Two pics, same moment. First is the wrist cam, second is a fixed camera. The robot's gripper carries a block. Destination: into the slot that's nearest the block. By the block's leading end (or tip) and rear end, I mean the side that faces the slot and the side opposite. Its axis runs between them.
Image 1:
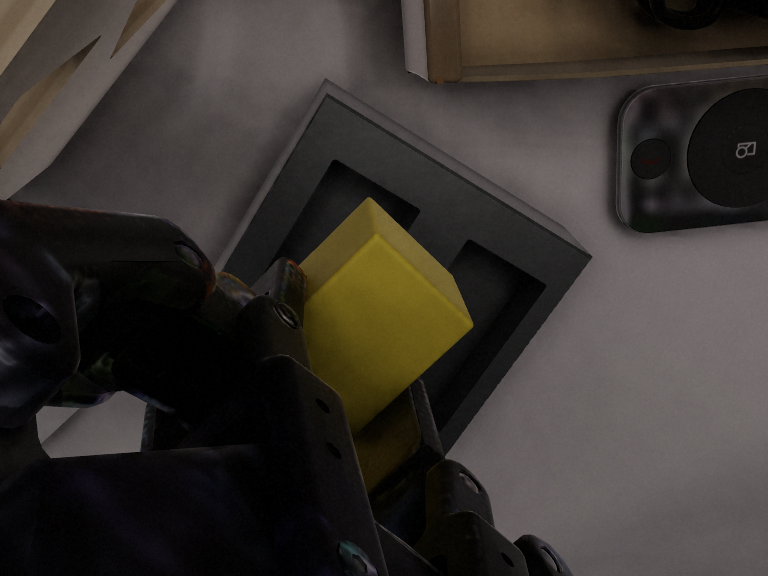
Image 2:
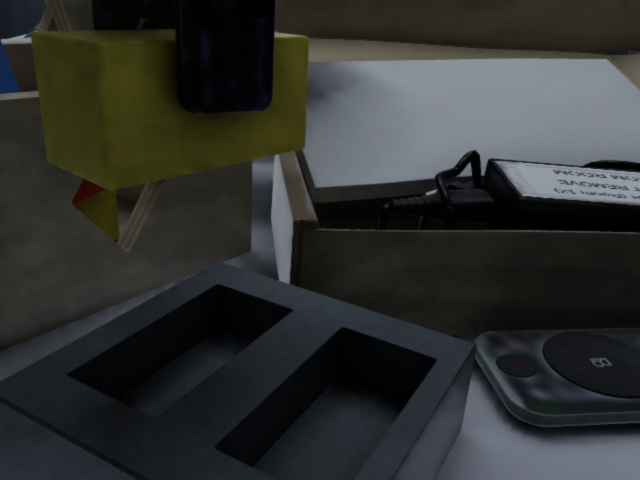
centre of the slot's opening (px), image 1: (324, 269)
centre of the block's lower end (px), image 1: (324, 321)
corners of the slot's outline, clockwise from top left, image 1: (333, 158), (421, 210), (316, 369), (231, 325)
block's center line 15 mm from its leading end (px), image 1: (324, 349)
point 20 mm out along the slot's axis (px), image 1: (326, 294)
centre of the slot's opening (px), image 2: (191, 338)
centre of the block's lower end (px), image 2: (186, 155)
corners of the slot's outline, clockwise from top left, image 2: (65, 374), (217, 283), (294, 309), (154, 418)
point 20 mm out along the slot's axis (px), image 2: (189, 274)
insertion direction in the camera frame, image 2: [-0.05, 0.92, 0.40]
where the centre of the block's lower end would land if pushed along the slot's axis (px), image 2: (192, 328)
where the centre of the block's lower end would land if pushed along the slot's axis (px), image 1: (321, 251)

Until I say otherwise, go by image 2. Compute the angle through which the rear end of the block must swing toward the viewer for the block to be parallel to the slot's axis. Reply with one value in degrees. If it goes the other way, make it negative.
0.9

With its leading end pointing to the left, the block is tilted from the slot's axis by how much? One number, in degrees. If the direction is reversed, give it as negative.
-0.4

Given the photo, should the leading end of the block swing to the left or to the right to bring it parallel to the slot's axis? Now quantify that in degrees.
0.4 deg left

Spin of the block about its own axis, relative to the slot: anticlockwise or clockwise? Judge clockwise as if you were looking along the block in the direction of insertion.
clockwise

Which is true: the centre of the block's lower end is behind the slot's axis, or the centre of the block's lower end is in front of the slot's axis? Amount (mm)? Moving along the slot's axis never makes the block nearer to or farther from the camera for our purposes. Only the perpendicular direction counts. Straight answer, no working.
5.6 mm behind

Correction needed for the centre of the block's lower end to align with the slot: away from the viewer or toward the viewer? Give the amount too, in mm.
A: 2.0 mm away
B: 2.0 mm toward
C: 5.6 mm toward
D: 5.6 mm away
C
